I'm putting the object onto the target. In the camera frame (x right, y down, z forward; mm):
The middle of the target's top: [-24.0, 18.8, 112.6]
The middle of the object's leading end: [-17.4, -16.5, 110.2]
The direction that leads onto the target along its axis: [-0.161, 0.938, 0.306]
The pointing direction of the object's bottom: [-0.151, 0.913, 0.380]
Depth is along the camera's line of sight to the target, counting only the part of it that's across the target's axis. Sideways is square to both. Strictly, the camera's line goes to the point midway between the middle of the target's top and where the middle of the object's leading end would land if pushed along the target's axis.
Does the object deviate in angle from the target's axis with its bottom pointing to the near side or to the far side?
Far side
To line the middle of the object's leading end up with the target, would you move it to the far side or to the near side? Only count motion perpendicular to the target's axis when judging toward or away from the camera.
Near side
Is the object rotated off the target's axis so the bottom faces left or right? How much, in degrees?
1° right
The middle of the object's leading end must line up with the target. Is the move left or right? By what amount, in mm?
2 mm left
